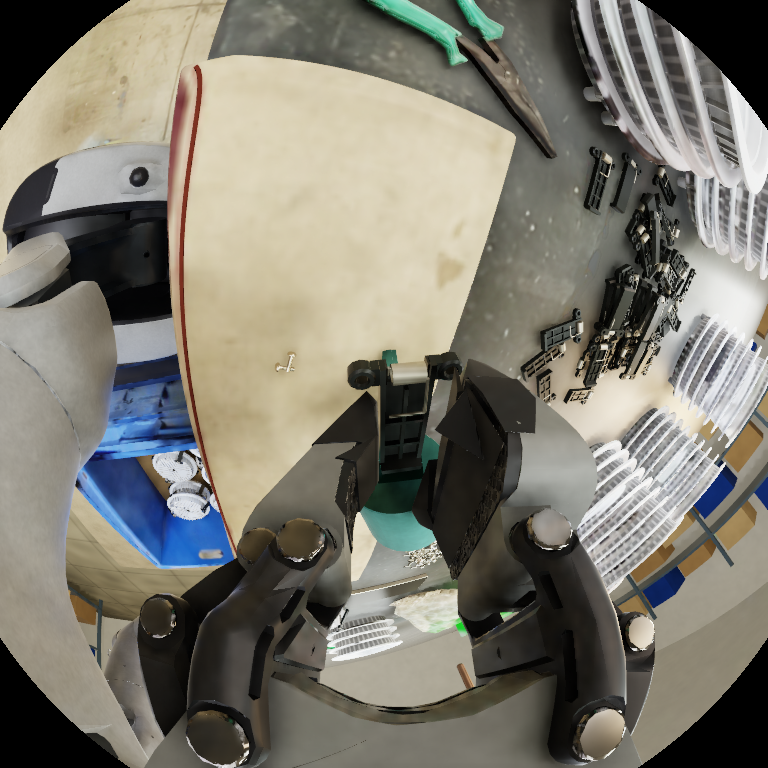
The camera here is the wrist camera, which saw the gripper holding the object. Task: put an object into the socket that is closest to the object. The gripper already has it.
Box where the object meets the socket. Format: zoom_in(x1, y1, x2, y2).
zoom_in(300, 330, 510, 540)
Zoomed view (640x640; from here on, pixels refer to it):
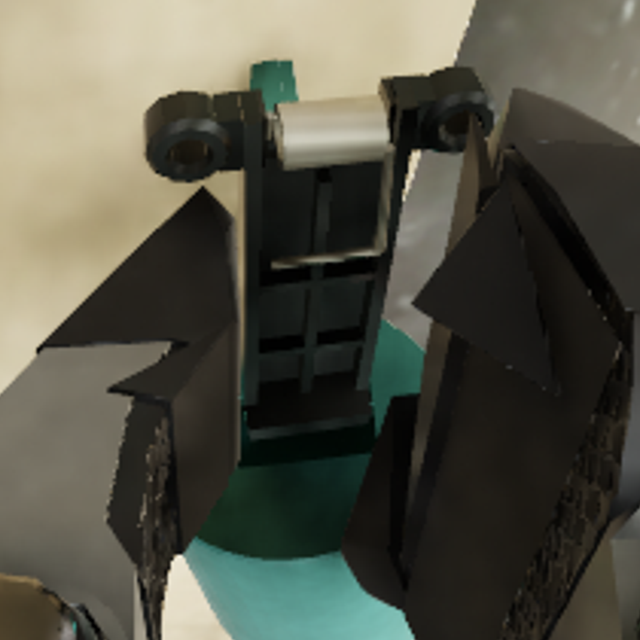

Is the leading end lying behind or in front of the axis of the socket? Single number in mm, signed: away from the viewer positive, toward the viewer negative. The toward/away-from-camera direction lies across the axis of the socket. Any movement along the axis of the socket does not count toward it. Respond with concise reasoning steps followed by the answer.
Leading end at x=304, y=408, socket at x=291, y=420
Gap along the axis ≈ 3.7 mm
Pushed straight in, it lands at x=308, y=424
Its miss has a component of 7.5 px toward the viewer
Scale that way ≈ 6.56 px/mm
Offset = 7.5 / 6.56 = 1.1 mm
Answer: -1.1

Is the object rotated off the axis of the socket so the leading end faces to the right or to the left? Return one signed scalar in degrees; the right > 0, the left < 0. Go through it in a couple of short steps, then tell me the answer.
Leading end at x=304, y=408
30 mm back along its center line: x=319, y=250
If it were straight, that would be at x=264, y=235
The difference has a component of 49.5 px to the right
At about 10.27 px/mm, that's 49.5 / 10.27 = 4.8 mm
Its tail end leans asin(4.8 / 30) = 9° that way, so its leading end points to the left
Answer: -9

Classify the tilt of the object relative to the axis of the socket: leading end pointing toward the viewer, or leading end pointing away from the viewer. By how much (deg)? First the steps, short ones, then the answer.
Leading end at x=304, y=408
30 mm back along its center line: x=319, y=250
If it were straight, that would be at x=264, y=235
The difference has a component of 23.5 px toward the viewer
At about 7.26 px/mm, that's 23.5 / 7.26 = 3.2 mm
Its tail end leans asin(3.2 / 30) = 6° that way, so its leading end points away from the viewer
Answer: Away, 6°

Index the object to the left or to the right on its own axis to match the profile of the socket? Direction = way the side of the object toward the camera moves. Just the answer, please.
Left

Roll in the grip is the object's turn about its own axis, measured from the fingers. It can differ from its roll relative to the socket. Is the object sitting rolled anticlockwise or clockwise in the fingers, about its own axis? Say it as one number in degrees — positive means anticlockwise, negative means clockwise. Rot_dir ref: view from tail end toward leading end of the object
12

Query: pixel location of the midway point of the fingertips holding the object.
x=314, y=264

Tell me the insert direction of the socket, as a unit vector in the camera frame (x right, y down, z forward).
[0.17, 0.75, 0.64]

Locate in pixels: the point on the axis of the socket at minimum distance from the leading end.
x=287, y=404
